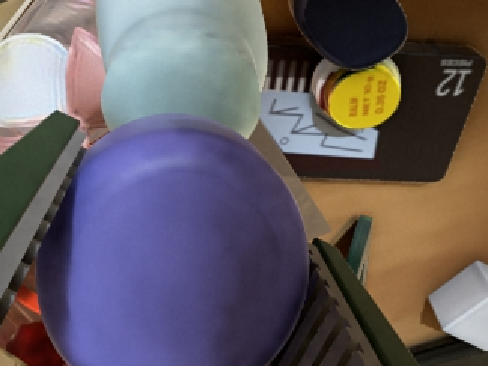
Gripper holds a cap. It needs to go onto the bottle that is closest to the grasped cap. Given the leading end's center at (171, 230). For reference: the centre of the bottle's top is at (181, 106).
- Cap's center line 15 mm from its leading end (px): (176, 273)
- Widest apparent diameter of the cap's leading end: 241 px
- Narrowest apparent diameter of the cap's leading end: 230 px
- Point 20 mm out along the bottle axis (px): (178, 166)
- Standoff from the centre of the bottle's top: 32.6 mm
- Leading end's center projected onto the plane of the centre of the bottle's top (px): (177, 117)
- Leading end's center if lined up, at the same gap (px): (176, 217)
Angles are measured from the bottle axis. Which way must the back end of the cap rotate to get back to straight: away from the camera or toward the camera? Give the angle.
Away from the camera, 27°
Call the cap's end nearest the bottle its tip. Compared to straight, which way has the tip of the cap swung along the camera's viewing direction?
Away from the camera
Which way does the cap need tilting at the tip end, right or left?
Right
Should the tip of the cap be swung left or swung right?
It should be swung right.
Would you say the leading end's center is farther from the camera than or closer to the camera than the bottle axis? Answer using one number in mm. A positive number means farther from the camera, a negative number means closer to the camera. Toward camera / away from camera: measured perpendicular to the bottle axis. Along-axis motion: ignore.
3.4
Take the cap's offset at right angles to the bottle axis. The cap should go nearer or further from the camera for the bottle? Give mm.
Nearer, 3.4 mm.
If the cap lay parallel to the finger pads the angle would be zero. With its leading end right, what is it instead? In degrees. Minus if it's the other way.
0
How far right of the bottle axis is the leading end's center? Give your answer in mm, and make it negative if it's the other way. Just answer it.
-0.8
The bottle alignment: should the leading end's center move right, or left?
Right
